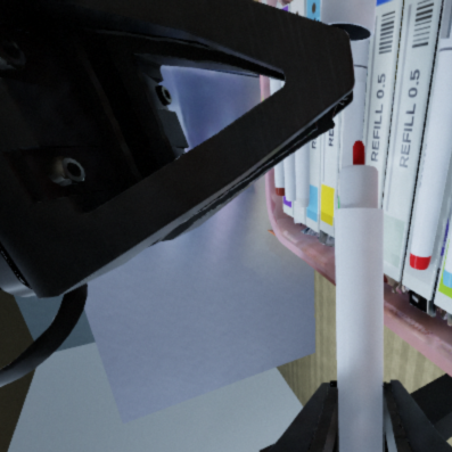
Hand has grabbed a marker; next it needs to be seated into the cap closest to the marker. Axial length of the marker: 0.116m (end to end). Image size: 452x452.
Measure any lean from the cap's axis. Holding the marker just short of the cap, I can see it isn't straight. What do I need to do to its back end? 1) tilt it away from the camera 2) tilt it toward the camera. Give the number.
1

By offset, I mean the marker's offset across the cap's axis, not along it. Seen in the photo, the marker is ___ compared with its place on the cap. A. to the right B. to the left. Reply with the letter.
A

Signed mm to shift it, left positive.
4.0 mm

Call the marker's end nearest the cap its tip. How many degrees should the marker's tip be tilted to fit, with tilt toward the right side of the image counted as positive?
3°

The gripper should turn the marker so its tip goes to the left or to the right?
So the tip goes to the right.

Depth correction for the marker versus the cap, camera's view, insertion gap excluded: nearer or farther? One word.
farther
